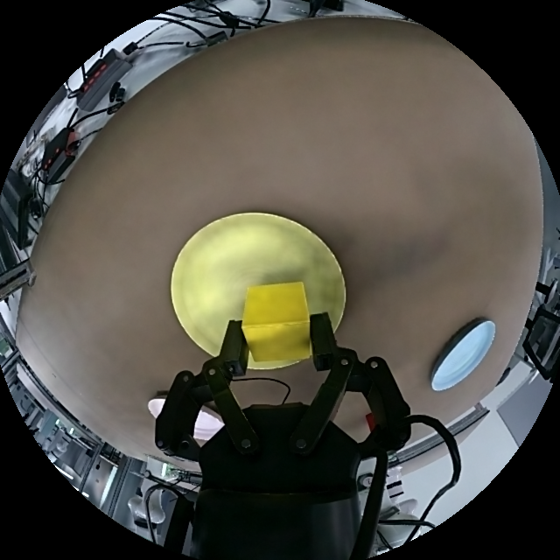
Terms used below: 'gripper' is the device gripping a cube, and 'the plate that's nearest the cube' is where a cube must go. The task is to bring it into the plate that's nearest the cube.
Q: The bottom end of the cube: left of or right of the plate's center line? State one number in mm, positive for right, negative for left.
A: +22
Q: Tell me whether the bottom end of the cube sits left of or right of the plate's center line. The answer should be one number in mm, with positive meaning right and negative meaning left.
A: +22
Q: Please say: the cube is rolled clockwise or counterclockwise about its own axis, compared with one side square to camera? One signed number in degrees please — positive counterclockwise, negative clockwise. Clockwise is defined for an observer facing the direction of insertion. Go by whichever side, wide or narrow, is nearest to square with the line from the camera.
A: +5.7
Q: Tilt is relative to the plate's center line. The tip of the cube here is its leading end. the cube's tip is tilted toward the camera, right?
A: yes
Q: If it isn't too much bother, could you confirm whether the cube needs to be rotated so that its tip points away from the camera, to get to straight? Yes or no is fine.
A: Yes
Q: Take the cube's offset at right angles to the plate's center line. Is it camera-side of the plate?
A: Yes.
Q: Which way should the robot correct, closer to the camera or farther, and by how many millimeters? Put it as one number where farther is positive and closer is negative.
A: +11 mm
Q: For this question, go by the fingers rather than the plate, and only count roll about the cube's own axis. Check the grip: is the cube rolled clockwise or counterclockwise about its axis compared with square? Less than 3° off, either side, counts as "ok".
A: ok
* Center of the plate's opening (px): (254, 307)
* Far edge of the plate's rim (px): (250, 367)
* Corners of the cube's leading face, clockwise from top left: (247, 285), (302, 280), (304, 319), (257, 323)
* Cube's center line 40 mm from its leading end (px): (278, 336)
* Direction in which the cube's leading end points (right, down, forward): [-0.02, -0.58, 0.82]
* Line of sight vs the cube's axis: 42.0°
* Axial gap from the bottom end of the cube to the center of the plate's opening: 7 mm
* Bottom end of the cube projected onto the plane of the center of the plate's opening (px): (278, 300)
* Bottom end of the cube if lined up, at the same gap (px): (253, 311)
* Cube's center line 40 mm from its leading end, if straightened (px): (277, 329)
